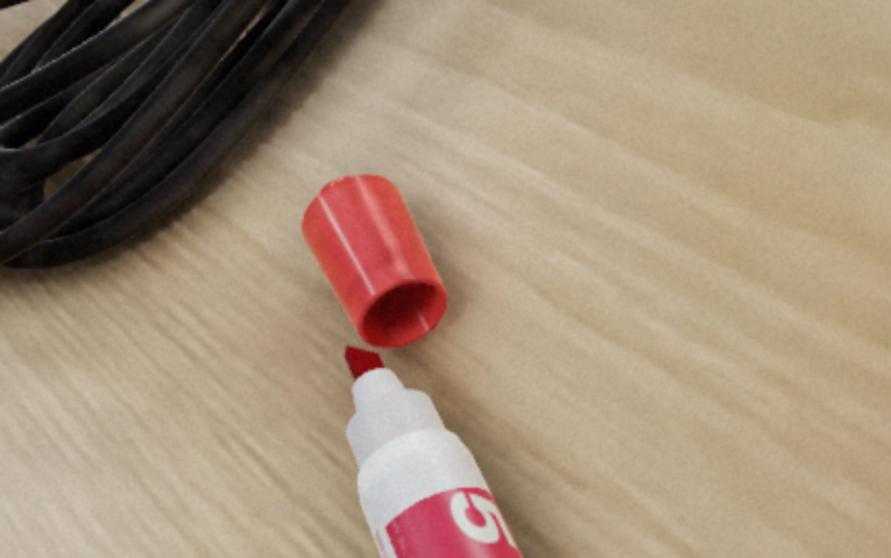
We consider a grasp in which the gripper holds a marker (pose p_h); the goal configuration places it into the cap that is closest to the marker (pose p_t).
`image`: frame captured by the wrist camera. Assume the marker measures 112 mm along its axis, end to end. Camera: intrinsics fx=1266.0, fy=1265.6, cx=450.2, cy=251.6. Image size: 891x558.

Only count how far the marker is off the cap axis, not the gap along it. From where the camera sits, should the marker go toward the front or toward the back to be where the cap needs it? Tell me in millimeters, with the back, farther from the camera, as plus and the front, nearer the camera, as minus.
+6 mm
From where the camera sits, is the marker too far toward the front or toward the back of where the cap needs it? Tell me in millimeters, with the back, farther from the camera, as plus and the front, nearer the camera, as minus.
-6 mm
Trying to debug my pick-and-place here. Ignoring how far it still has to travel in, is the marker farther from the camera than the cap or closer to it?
Closer
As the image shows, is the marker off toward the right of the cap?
No
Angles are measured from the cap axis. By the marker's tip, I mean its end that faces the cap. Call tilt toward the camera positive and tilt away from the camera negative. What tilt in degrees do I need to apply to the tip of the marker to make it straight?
-4°
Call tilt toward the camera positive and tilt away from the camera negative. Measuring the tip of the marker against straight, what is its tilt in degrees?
+4°
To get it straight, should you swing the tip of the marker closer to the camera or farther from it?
farther
